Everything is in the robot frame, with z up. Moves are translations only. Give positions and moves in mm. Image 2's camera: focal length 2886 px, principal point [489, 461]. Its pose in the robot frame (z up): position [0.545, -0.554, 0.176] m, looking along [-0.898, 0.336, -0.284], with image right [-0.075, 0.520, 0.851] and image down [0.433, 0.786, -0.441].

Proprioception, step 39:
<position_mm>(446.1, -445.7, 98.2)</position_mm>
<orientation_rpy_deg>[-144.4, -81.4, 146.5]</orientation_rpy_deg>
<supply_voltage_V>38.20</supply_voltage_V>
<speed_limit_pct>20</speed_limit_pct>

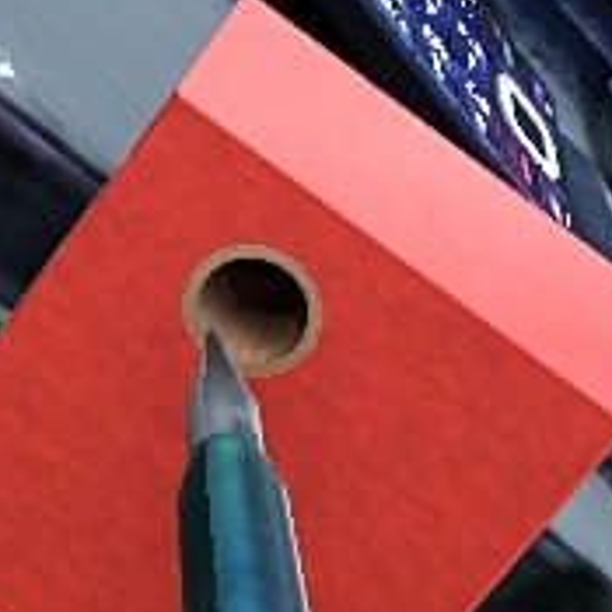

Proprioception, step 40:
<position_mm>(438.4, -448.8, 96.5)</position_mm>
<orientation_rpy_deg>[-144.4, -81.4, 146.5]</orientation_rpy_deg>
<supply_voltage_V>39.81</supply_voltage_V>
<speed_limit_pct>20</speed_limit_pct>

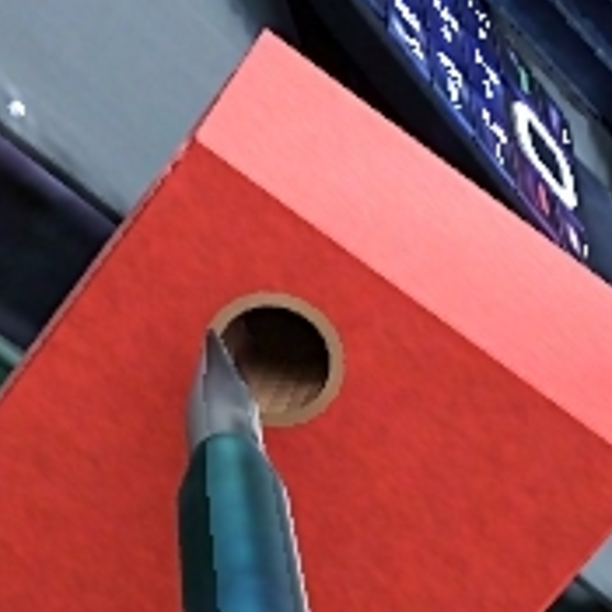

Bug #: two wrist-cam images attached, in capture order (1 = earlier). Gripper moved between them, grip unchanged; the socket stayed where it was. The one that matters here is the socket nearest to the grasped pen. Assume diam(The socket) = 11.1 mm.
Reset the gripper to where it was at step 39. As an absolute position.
(446.1, -445.7, 98.2)
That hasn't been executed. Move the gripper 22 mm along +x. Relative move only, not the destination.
(22.0, 0.0, 0.0)
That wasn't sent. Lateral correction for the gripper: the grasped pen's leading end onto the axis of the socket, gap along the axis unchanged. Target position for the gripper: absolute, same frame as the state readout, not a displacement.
(438.7, -442.7, 99.1)
